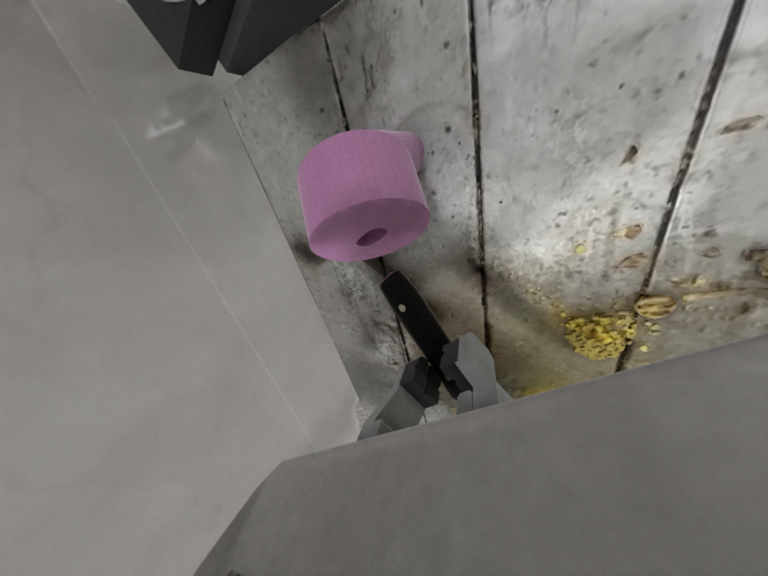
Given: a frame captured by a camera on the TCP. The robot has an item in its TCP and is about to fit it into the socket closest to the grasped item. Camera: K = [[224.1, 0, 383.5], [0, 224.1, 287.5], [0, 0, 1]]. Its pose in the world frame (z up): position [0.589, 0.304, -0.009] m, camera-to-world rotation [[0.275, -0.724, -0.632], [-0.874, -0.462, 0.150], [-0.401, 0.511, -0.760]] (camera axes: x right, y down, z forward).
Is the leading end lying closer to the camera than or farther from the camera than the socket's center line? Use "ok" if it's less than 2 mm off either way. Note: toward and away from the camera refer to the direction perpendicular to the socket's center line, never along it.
ok
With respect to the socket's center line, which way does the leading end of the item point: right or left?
left
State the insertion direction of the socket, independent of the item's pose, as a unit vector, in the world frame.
[0.49, 0.68, -0.54]
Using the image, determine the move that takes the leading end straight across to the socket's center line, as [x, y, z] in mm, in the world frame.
[-2.3, 2.8, 1.5]
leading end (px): [388, 275]
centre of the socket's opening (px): [371, 237]
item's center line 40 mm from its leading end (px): [429, 338]
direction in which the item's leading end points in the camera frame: [-0.53, -0.83, 0.19]
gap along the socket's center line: 25 mm
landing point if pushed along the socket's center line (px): [377, 235]
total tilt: 17 degrees
